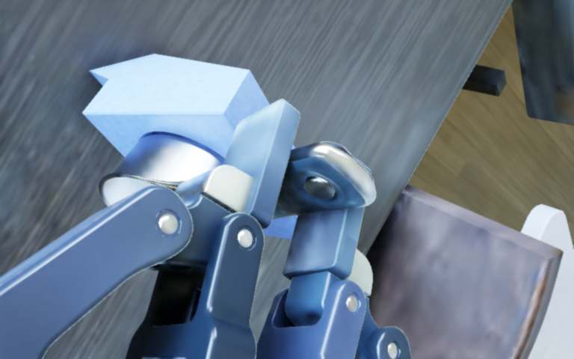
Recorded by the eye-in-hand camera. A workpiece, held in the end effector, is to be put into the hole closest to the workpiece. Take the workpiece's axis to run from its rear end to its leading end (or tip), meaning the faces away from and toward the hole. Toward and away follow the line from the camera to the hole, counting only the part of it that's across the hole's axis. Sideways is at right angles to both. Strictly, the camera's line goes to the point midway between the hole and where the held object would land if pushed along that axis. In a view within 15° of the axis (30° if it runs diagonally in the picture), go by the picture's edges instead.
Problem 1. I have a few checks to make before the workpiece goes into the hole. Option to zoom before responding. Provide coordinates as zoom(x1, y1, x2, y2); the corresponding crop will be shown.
zoom(70, 30, 310, 270)
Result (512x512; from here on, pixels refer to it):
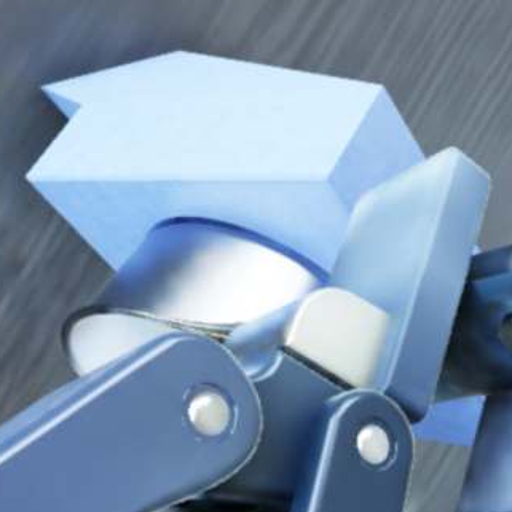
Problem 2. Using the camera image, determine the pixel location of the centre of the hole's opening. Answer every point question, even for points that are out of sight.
(267, 308)
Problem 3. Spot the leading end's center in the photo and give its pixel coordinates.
(262, 309)
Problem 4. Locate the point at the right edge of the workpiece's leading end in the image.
(375, 374)
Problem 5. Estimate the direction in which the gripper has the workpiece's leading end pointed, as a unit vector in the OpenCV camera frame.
[0.36, -0.77, 0.52]
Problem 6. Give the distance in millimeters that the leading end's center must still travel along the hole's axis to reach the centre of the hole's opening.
2 mm
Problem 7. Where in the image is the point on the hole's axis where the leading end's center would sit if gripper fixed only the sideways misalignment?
(262, 316)
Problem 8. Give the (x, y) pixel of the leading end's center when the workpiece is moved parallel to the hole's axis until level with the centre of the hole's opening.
(267, 301)
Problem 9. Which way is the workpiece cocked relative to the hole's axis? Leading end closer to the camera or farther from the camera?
farther
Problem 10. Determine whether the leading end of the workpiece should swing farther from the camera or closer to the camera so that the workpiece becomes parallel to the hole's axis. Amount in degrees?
closer, 2°
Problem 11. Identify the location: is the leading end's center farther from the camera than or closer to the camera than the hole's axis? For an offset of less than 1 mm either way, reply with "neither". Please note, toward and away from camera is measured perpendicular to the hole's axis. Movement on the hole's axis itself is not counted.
closer
